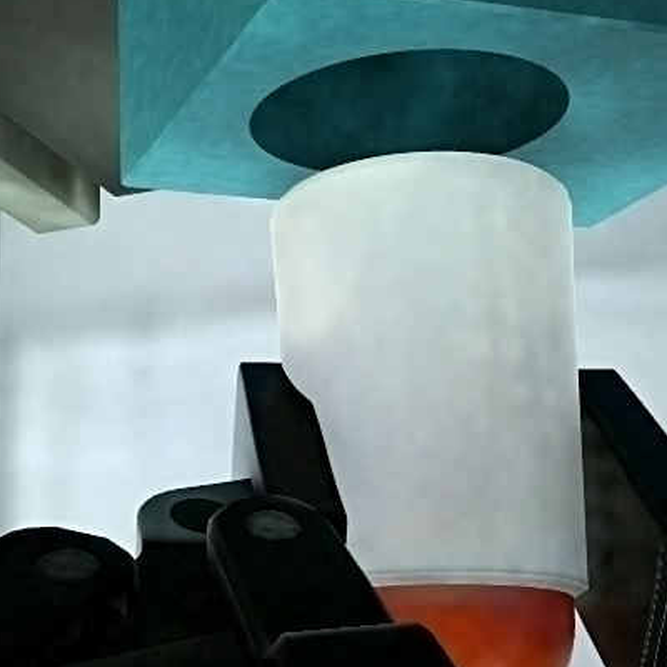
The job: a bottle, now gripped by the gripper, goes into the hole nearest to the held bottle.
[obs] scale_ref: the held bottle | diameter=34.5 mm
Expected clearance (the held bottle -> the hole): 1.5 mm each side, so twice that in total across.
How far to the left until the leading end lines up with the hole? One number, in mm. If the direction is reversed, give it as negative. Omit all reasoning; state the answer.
0
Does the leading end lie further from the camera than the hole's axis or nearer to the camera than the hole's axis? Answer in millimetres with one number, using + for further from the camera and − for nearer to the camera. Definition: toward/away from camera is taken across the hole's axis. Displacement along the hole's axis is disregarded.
1
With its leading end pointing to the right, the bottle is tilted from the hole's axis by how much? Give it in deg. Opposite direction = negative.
1
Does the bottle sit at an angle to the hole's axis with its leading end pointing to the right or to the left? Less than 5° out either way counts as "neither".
neither
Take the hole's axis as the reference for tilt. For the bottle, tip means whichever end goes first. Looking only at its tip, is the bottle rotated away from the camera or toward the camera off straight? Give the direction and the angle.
Away from the camera, 2°
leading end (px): (417, 205)
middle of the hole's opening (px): (406, 118)
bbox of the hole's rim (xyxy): [249, 49, 569, 174]
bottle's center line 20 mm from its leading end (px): (426, 369)
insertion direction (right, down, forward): [-0.01, -0.95, 0.30]
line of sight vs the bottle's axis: 69°
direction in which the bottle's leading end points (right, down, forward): [0.02, -0.94, 0.33]
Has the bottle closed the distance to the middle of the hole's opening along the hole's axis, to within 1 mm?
no
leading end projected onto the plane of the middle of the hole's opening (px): (410, 120)
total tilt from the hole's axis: 2°
